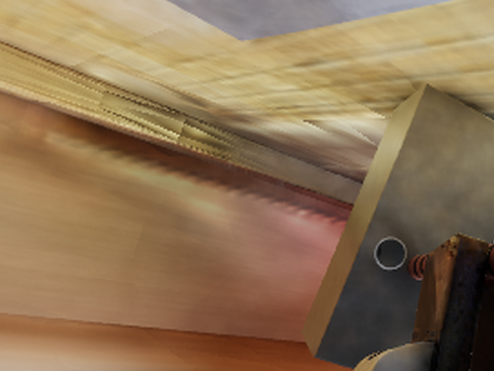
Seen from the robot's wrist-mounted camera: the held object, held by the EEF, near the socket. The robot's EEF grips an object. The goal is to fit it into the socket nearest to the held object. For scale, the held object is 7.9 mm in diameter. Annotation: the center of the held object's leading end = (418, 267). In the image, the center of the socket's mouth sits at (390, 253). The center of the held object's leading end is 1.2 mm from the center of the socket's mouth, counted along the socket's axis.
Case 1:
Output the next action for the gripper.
Swing the object's back end 5° toward the bottom of the picture, pivoting on its leading end. Move the object 2.8 mm toward the top of the picture and 9.5 mm to the near side. Then slide it straight in.
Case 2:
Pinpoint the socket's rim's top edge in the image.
(393, 239)
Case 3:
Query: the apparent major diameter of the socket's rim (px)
29 px
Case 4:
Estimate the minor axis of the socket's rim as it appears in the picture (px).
28 px
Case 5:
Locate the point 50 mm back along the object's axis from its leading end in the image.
(481, 262)
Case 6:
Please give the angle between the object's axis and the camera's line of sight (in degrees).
18°
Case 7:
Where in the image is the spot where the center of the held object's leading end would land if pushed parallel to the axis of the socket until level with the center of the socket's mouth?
(417, 267)
